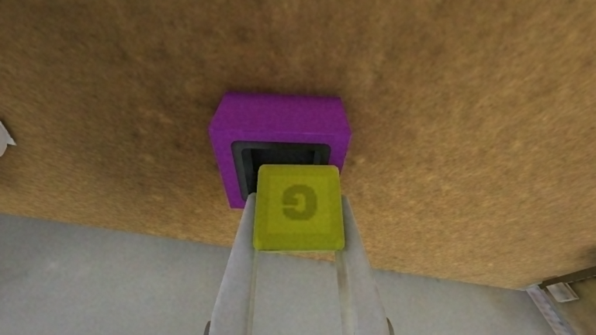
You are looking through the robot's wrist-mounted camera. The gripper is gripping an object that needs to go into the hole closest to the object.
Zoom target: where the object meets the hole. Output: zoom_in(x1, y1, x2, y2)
zoom_in(140, 80, 370, 310)
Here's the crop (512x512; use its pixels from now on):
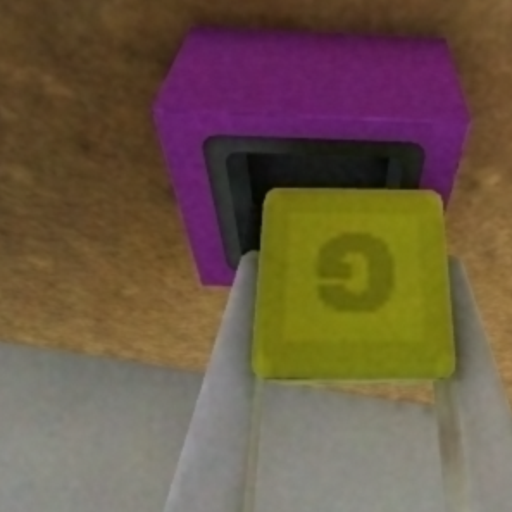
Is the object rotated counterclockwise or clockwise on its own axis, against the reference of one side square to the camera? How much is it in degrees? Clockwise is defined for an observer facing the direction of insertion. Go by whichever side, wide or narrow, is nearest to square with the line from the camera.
Clockwise, 2°
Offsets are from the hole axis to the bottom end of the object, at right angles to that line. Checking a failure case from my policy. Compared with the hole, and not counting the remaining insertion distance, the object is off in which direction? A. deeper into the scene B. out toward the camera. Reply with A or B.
B
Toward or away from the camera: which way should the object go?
Away from the camera
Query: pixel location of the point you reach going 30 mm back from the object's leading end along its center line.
(351, 349)
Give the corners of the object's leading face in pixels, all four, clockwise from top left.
(265, 183), (442, 186), (414, 240), (281, 239)
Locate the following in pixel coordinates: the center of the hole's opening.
(314, 215)
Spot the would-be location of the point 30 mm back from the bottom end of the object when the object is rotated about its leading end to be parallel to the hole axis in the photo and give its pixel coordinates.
(352, 331)
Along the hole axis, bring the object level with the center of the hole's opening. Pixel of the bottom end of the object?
(350, 193)
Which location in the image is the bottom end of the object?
(351, 216)
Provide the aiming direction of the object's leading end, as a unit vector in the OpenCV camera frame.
[0.00, -0.92, 0.39]
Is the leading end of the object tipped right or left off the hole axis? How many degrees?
Left, 1°
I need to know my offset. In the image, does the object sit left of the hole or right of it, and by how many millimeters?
Right of it, 8.9 mm
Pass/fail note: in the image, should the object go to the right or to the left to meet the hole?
To the left
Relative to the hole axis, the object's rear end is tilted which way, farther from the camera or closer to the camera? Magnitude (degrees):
Farther, 22°
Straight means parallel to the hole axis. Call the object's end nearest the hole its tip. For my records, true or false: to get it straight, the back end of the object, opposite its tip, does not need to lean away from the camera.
True
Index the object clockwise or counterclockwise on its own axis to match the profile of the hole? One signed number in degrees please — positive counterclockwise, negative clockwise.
-1
